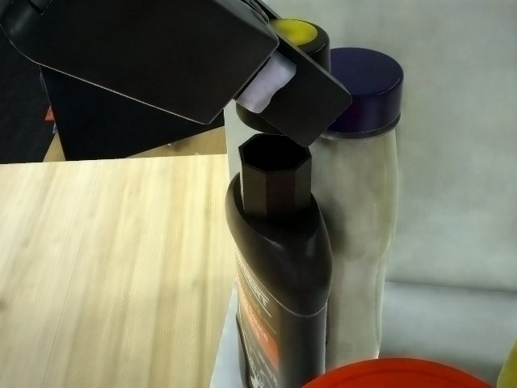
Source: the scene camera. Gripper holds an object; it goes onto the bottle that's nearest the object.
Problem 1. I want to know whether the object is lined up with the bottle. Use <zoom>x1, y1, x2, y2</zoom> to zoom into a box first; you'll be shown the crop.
<zoom>230, 10, 420, 200</zoom>
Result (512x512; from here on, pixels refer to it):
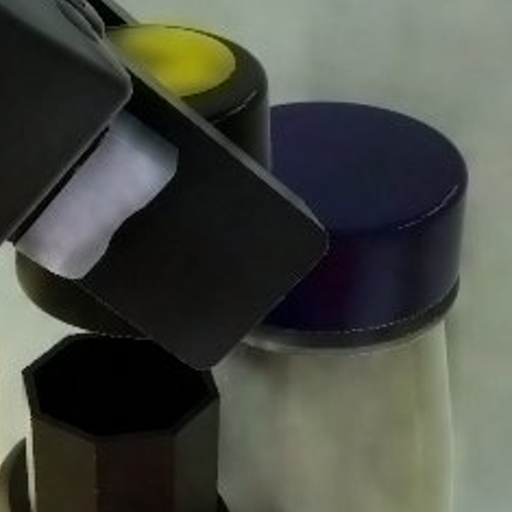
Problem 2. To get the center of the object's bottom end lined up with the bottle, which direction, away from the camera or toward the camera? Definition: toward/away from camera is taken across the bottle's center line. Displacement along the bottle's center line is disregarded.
toward
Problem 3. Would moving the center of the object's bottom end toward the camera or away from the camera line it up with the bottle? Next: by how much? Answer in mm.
toward, 1.3 mm
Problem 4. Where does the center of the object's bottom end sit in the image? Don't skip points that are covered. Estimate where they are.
[144, 267]
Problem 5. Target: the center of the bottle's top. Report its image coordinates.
[119, 382]
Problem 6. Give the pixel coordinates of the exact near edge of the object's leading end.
[145, 339]
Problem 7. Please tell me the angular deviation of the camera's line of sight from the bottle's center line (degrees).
54 degrees
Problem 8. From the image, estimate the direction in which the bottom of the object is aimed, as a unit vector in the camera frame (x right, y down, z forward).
[0.02, 0.77, 0.63]
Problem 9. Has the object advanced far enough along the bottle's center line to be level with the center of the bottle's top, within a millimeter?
no
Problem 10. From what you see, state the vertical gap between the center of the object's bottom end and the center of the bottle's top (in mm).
16.6 mm
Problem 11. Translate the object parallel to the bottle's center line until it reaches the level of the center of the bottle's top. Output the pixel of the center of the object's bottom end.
[144, 376]
